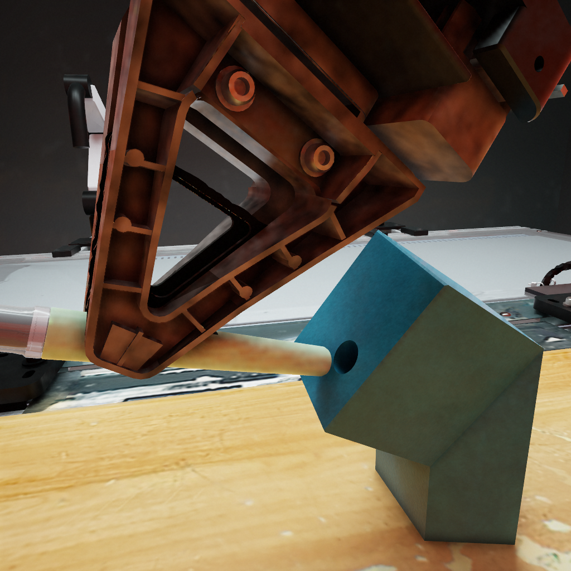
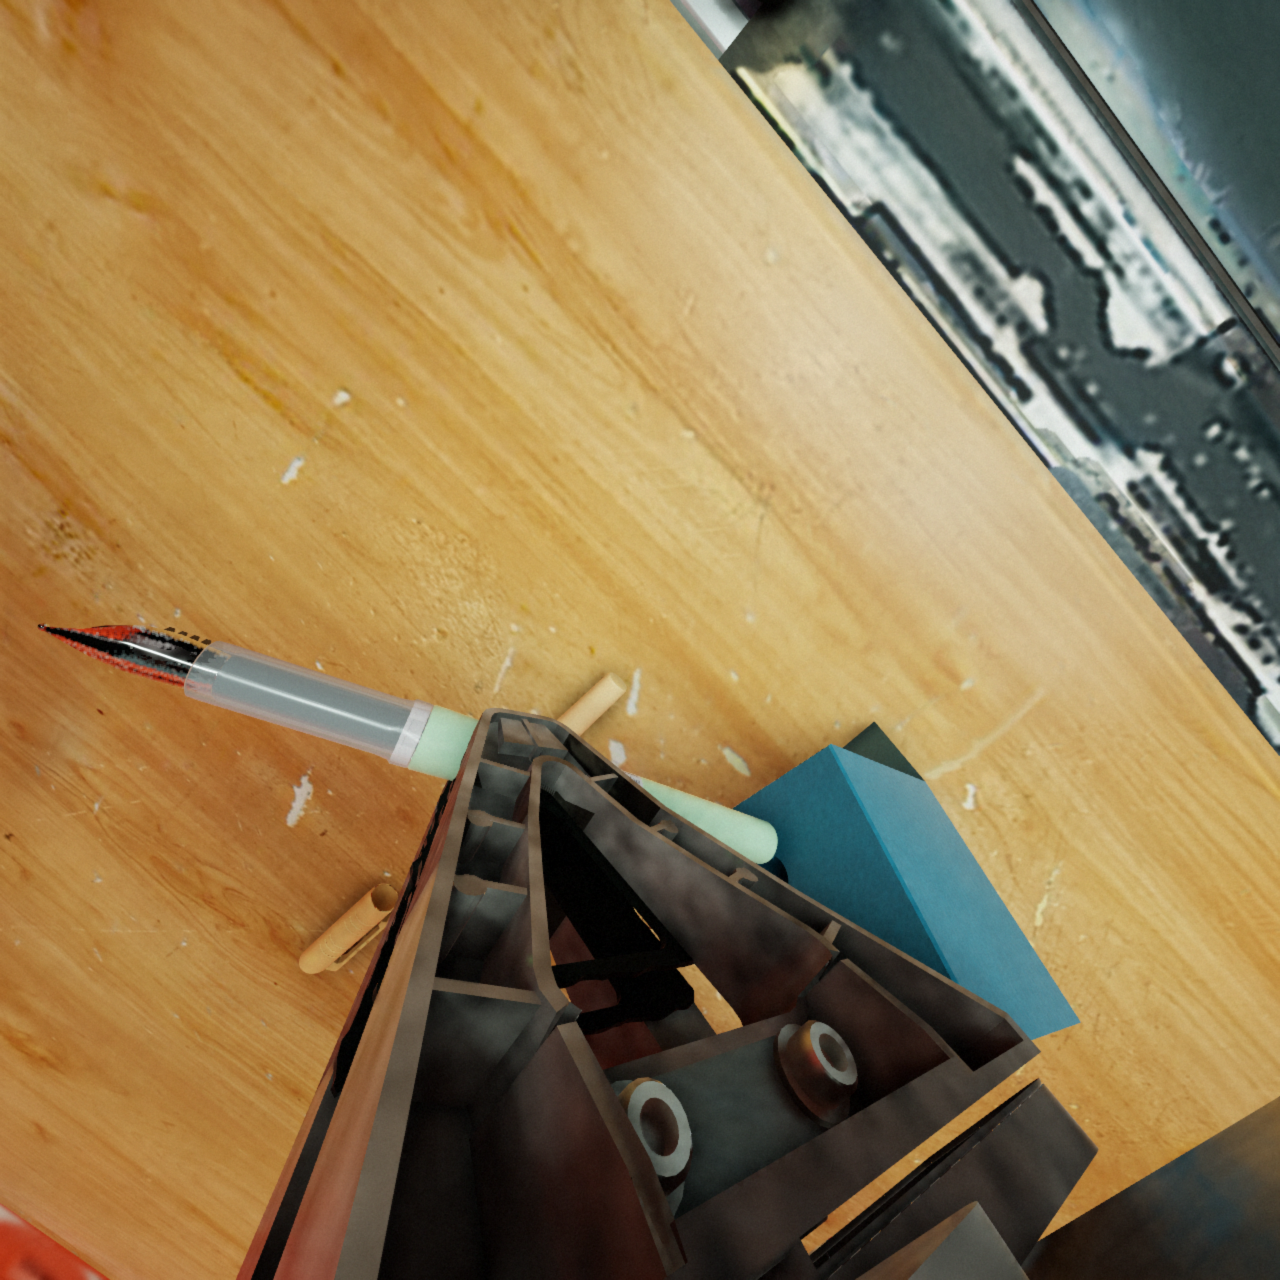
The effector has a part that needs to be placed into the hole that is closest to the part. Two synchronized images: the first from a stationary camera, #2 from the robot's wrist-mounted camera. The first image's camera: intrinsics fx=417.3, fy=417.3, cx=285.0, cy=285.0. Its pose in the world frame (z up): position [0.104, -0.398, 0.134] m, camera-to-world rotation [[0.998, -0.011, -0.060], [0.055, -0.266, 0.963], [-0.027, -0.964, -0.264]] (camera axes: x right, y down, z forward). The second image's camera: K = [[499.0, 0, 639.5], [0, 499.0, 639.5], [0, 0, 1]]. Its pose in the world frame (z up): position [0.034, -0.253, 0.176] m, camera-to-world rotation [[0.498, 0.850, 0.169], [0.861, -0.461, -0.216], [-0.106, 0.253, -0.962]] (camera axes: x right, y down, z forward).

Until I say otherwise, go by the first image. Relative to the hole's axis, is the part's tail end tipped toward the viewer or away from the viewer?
Toward
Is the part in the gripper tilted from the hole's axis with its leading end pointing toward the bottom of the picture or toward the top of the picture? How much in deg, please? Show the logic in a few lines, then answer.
Leading end at [323, 361]
50 mm back along its center line: [170, 345]
If it were straight, that would be at [182, 300]
The difference has a component of 45.7 px toward the bottom of the picture
At about 3.87 px/mm, that's 45.7 / 3.87 = 11.8 mm
Its tail end leans asin(11.8 / 50) = 14° that way, so its leading end points toward the top of the picture
=> 14 deg up
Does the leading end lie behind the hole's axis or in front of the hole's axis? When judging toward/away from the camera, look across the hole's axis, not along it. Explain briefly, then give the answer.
The first image: leading end at [323, 361], hole at [345, 356]
The second image: leading end at [765, 843], hole at [767, 879]
Let g be the gap along the axis, d the offset away from the first image's camera, and s the offset downward in the first image
s ≈ 4.1 mm
In the first image it looks 5.6 mm out along the axis: 0.78 g + 0.63 d - 0.01 s = 5.6
In the second image it looks 0.5 mm out along the axis: 0.6 g - 0.51 d + 0.62 s = 0.5
Solving: g = 2.1 mm, d = 6.4 mm
=> Behind
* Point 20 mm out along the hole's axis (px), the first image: [295, 334]
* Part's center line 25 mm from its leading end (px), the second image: [674, 815]
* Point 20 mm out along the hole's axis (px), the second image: [707, 873]
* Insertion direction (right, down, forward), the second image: [0.76, 0.34, 0.56]
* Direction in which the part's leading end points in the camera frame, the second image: [0.86, 0.38, 0.35]
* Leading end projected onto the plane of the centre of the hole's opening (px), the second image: [771, 844]
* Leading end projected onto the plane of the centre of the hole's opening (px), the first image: [328, 363]
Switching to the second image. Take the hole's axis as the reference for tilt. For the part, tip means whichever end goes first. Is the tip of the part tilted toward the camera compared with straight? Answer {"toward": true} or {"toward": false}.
{"toward": true}
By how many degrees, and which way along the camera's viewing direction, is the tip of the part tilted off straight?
12° toward the camera
